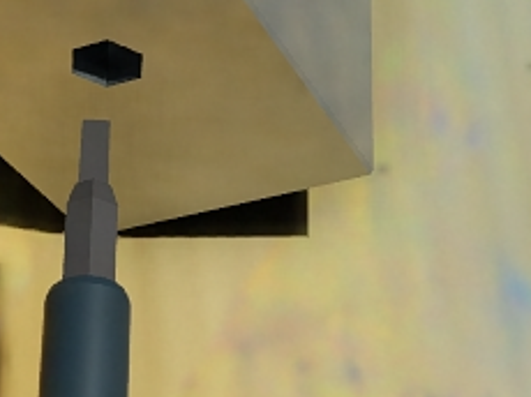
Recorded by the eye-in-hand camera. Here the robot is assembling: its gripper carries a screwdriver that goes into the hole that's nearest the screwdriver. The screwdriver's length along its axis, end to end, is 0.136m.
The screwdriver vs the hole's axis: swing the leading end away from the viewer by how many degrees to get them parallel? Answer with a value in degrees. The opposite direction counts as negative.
-5
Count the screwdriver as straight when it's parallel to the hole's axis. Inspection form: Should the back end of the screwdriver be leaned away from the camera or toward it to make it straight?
The back end should be leaned 5° away from the camera.
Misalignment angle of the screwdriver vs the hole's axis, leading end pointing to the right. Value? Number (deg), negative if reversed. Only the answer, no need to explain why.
0
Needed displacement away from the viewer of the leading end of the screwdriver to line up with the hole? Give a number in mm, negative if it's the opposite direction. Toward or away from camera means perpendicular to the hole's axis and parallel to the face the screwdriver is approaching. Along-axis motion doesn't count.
0.2
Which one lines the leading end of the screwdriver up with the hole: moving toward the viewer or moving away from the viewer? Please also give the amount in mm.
Away, 0.2 mm
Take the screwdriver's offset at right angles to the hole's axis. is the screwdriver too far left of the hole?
yes
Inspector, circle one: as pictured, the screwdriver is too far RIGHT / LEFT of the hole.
Left
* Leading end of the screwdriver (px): (96, 121)
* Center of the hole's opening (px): (107, 63)
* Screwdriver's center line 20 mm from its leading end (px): (86, 321)
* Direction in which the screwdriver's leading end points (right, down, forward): [0.03, -0.91, 0.41]
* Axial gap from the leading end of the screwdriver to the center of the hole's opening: 6.0 mm
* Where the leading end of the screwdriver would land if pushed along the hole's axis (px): (99, 62)
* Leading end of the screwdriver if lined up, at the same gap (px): (104, 123)
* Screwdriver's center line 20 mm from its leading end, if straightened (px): (86, 330)
